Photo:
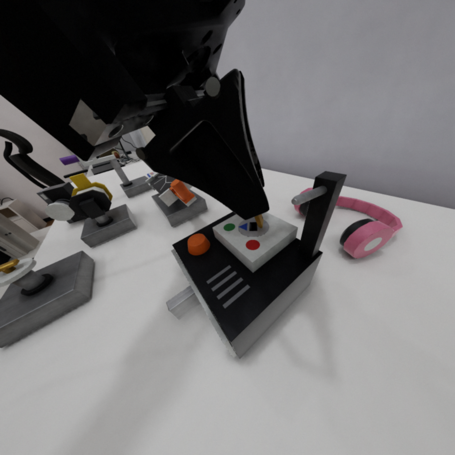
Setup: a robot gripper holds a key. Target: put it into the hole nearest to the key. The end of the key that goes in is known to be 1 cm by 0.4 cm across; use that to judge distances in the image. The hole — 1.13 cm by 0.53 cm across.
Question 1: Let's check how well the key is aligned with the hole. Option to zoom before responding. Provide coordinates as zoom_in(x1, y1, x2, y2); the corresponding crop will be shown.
zoom_in(220, 180, 320, 280)
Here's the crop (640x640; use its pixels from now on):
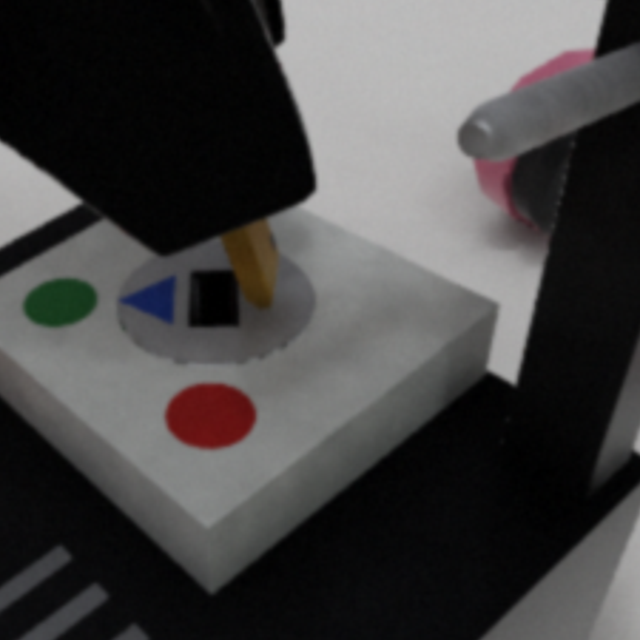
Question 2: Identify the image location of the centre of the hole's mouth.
(213,297)
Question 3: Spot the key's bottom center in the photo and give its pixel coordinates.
(268,290)
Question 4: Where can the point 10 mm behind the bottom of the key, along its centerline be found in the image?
(249,241)
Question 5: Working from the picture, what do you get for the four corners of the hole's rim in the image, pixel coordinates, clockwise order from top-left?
(194,273), (233,272), (234,323), (192,324)
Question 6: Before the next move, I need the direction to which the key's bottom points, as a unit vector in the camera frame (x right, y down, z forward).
[0.41, 0.71, 0.57]
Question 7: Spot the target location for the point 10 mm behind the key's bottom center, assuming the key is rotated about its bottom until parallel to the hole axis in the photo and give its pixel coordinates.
(268,237)
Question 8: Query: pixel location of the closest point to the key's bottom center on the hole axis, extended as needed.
(213,292)
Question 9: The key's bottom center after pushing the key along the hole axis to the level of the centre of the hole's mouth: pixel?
(268,296)
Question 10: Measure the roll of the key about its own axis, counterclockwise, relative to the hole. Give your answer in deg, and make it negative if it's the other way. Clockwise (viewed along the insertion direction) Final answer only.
-9
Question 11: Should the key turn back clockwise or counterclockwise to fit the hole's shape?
counterclockwise
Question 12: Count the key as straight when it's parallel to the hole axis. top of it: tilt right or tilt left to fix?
right
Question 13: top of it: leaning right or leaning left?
left
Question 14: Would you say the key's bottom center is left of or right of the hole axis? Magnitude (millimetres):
right, 8.2 mm
